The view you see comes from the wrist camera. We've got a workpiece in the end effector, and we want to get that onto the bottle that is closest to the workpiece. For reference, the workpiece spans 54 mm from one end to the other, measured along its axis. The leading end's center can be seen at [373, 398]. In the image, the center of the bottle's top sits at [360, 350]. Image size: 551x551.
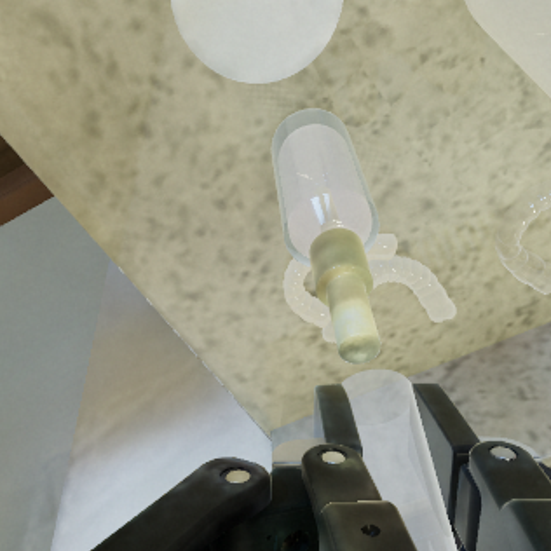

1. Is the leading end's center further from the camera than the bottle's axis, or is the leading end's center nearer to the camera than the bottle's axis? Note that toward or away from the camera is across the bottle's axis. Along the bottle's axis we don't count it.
Further
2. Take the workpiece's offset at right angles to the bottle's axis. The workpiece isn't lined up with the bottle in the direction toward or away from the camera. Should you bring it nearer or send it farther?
Nearer
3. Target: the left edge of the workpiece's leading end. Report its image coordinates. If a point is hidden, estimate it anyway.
[333, 406]
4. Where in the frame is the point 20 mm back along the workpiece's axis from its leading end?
[386, 458]
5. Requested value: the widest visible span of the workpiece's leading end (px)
82
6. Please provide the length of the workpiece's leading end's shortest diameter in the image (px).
55
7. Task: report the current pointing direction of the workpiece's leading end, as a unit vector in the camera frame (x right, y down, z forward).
[-0.02, -0.63, 0.78]
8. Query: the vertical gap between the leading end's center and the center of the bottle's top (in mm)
15.9
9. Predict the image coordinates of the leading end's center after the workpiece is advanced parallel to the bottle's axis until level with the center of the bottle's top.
[363, 356]
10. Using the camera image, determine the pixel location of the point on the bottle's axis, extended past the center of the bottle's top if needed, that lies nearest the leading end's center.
[370, 392]
